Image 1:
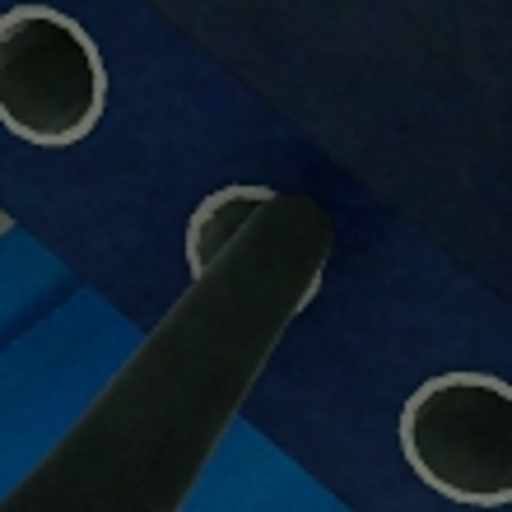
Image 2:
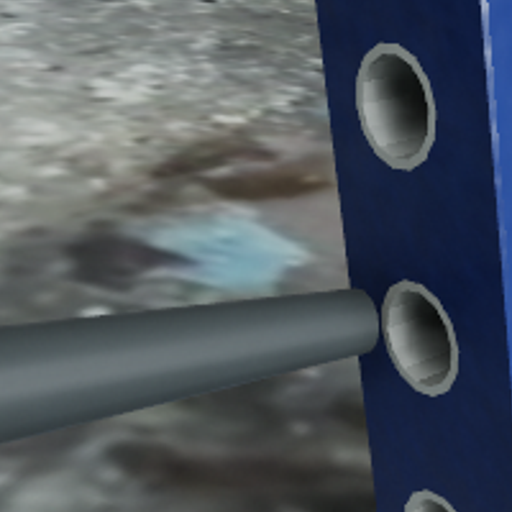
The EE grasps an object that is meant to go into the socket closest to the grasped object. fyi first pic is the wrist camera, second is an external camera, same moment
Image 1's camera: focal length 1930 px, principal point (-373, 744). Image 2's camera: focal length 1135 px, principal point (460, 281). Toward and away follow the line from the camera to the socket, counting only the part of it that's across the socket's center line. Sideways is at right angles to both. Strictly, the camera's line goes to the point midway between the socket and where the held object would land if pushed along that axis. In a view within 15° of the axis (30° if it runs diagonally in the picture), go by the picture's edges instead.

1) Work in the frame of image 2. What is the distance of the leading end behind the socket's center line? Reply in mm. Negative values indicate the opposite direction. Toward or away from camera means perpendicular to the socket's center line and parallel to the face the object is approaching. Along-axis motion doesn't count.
+5.3

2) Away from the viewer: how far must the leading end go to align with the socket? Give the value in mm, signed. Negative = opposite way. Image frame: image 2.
-5.3

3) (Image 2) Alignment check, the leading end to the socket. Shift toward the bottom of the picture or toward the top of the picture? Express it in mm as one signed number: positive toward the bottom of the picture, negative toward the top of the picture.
+4.1

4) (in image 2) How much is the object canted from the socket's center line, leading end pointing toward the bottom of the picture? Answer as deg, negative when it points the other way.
+7

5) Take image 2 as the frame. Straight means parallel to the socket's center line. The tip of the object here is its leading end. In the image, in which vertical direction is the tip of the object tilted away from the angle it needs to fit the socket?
Down
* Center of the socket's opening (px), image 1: (252, 254)
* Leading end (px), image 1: (290, 233)
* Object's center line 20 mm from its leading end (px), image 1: (206, 351)
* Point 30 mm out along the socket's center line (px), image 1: (83, 409)
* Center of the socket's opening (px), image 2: (418, 338)
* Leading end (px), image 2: (359, 320)
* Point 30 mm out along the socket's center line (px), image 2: (177, 428)
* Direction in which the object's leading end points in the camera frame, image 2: [0.77, -0.13, 0.62]
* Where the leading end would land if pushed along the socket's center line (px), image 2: (381, 313)
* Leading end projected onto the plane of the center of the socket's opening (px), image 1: (307, 217)
